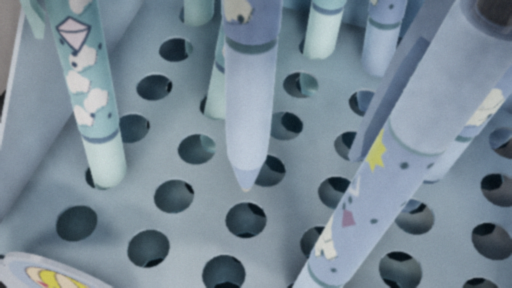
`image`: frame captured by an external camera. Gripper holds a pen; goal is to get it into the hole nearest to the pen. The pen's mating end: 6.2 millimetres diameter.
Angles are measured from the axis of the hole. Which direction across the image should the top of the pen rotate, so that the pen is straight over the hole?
Left
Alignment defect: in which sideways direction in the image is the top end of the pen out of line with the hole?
Right
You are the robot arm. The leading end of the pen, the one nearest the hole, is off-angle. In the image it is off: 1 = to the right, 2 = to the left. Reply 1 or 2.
2
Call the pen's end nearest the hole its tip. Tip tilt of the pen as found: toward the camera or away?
As found, the tip is tilted 6° toward the camera.
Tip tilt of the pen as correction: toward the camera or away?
As correction, the tip should be tilted 6° away from the camera.
